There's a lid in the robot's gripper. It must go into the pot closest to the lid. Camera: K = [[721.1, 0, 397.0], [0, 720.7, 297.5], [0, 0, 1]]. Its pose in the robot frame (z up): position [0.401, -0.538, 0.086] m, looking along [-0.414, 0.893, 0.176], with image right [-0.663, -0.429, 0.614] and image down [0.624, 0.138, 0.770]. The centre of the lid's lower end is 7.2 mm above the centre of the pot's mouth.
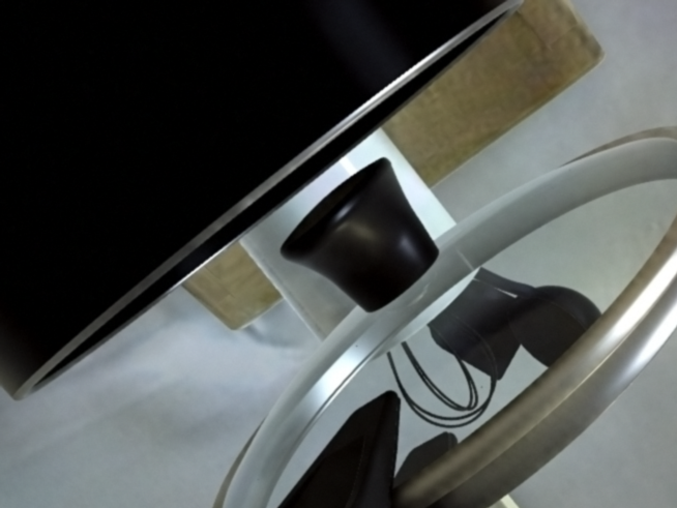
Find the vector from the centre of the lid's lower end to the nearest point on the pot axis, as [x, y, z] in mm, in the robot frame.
[10.0, 5.9, 0.0]

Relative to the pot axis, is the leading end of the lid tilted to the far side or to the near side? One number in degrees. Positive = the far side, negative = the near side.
-1

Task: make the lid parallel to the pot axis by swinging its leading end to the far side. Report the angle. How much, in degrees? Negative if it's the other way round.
1

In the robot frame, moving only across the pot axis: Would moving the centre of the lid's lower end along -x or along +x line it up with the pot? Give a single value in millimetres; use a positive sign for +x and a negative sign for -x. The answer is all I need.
10.0

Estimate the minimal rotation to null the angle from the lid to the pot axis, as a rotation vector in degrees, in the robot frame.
[0, 2, 0]

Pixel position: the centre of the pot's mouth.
(278, 199)

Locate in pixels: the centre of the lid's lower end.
(328, 194)

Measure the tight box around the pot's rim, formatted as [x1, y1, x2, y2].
[26, 3, 517, 396]

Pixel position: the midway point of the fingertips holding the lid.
(407, 426)

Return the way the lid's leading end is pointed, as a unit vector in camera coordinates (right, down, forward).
[-0.64, -0.74, -0.19]

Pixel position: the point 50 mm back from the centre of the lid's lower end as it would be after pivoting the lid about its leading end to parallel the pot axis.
(438, 332)

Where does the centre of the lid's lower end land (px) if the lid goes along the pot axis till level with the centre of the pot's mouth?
(311, 173)

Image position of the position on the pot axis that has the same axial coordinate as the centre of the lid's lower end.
(295, 220)
